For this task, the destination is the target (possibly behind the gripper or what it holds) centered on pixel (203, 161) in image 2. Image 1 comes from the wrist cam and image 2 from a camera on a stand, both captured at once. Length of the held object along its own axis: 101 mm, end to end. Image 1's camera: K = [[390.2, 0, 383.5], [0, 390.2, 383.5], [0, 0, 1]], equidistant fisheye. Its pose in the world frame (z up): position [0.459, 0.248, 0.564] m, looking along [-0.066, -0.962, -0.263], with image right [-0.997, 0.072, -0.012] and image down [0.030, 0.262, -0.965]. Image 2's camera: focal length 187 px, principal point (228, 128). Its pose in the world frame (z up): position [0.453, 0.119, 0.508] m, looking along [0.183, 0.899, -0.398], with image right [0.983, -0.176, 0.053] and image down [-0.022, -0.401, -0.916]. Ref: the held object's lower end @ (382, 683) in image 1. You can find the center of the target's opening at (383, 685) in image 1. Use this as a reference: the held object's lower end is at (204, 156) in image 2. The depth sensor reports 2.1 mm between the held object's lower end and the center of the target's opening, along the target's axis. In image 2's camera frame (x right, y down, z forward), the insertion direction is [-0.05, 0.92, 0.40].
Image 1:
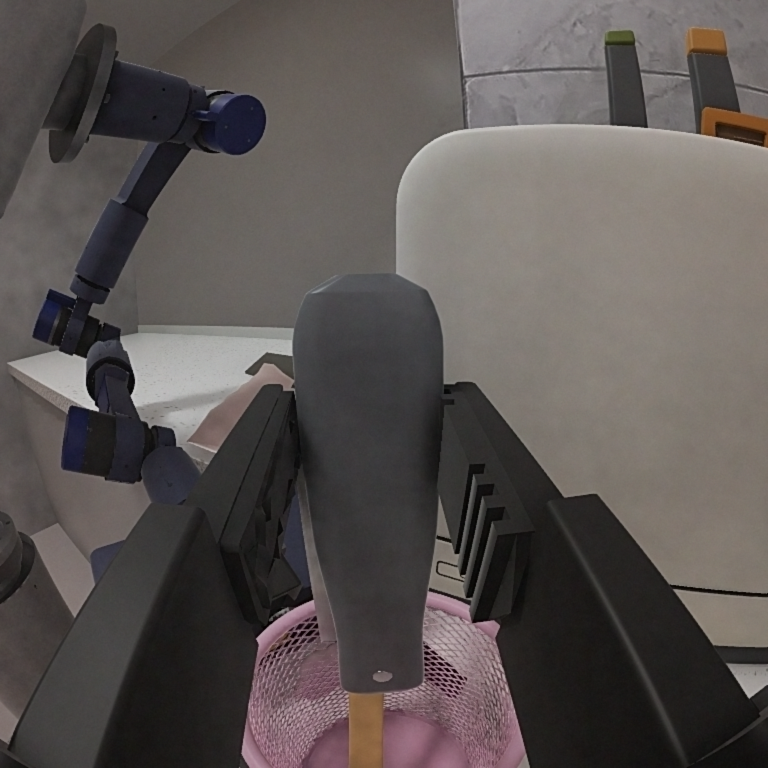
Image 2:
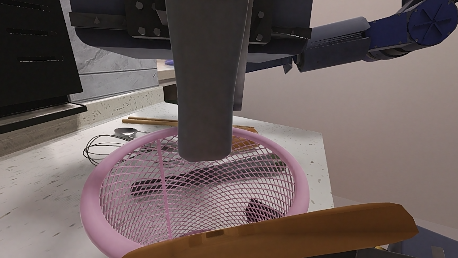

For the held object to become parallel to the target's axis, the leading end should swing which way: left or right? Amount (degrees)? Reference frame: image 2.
right, 0.7 deg

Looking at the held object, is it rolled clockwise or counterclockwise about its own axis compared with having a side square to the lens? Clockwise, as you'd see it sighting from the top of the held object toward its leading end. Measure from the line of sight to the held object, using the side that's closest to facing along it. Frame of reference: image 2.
counterclockwise

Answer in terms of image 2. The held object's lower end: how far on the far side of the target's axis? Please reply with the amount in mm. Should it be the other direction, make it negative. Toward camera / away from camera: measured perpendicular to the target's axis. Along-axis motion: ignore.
0.5

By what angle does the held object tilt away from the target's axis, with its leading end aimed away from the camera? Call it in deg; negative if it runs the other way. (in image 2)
3.3

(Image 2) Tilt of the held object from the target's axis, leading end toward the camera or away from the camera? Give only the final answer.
away
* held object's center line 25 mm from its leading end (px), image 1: (379, 627)
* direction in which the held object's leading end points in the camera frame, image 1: [0.03, 0.98, 0.21]
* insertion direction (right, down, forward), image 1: [0.01, 0.96, 0.26]
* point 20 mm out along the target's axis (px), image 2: (203, 117)
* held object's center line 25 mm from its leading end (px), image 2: (205, 100)
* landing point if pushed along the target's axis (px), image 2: (204, 160)
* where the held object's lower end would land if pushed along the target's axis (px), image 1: (382, 687)

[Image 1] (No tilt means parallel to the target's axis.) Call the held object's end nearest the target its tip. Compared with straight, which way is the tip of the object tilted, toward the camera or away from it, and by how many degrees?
Toward the camera, 3.3°

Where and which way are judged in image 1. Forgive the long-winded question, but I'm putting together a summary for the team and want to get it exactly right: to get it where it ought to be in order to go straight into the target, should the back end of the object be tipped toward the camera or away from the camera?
Toward
